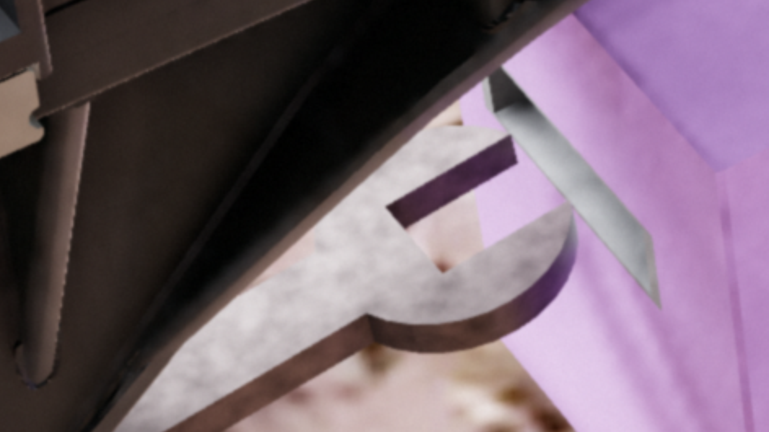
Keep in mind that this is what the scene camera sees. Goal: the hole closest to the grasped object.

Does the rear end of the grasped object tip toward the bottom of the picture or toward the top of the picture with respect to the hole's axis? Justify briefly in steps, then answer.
Leading end at x=543, y=180
30 mm back along its center line: x=256, y=348
If it were straight, that would be at x=248, y=329
The difference has a component of 20.6 px toward the bottom of the picture
At about 11.49 px/mm, that's 20.6 / 11.49 = 1.8 mm
Its rear end leans asin(1.8 / 30) = 3° that way, so its leading end points toward the top of the picture
So: down
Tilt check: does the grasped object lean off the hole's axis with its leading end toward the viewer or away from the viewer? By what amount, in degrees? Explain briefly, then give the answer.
If it were straight, the grasped object would be seen about 73° from end-on
It's seen about 75° from end-on
Its rear end leans 75 - 73 = 2° away from the viewer, so its leading end points toward the viewer
So: toward, 2°
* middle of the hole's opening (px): x=566, y=169
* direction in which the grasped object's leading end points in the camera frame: [0.84, -0.49, 0.25]
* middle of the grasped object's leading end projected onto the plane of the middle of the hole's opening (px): x=566, y=169
